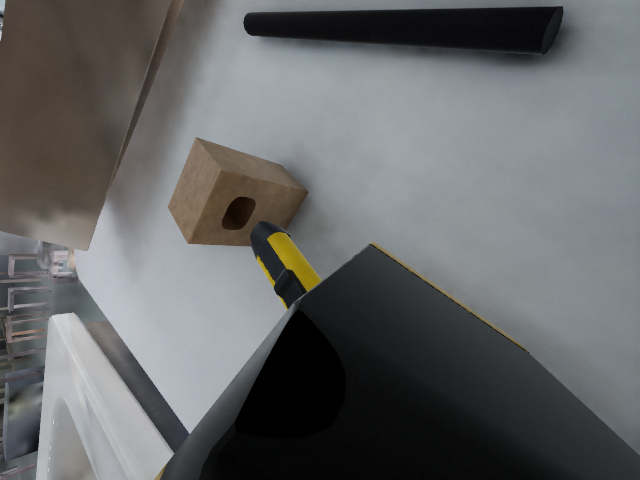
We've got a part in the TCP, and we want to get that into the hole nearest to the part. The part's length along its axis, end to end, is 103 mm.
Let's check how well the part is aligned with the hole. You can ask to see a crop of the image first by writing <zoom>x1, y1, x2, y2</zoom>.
<zoom>190, 170, 340, 320</zoom>
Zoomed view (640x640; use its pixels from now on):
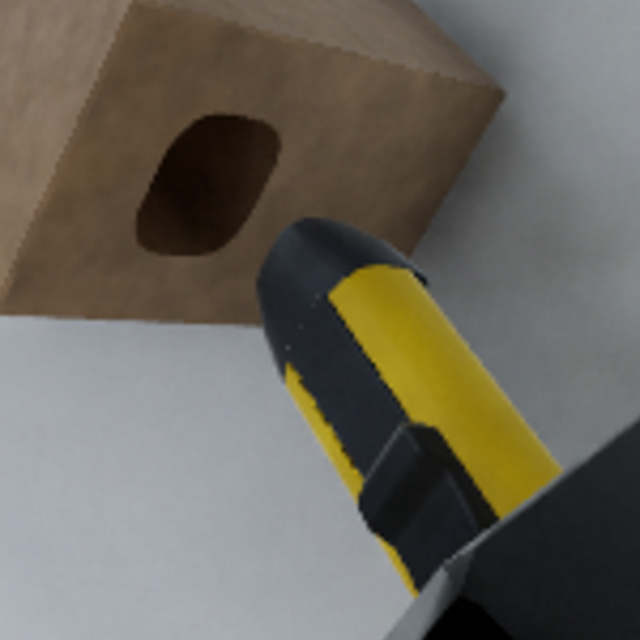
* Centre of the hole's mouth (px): (208, 187)
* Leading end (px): (303, 256)
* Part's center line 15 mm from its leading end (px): (382, 371)
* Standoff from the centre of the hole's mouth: 11.8 mm
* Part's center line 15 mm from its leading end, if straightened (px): (391, 369)
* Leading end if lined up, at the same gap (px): (268, 268)
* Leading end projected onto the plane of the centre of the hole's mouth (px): (242, 177)
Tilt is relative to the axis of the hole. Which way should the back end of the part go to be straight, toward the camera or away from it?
Away from the camera, by 2°.
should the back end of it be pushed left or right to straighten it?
right
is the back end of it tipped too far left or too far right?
left
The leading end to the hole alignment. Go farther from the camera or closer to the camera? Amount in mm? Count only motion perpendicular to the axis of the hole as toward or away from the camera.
1.4 mm closer
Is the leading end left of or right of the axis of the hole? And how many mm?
3.0 mm right
